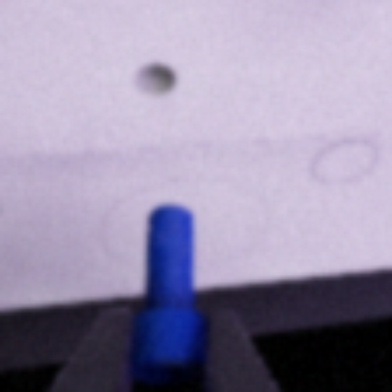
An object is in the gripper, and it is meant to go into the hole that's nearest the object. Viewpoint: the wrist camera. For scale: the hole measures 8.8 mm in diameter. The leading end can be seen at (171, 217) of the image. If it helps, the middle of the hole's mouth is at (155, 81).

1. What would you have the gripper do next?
Swing the object's back end 7° right, pivoting on its leading end. Shift the object 2.2 mm to the far side. Then push it straight in.
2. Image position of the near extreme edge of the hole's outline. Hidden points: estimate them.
(153, 64)
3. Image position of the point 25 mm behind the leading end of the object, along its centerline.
(168, 351)
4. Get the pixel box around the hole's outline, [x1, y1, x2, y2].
[134, 65, 175, 96]
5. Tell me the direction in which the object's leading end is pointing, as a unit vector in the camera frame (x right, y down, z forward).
[-0.05, -0.84, 0.55]
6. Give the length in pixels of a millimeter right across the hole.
4.6
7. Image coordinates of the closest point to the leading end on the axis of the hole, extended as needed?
(173, 224)
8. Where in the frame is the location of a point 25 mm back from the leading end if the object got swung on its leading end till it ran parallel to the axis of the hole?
(187, 350)
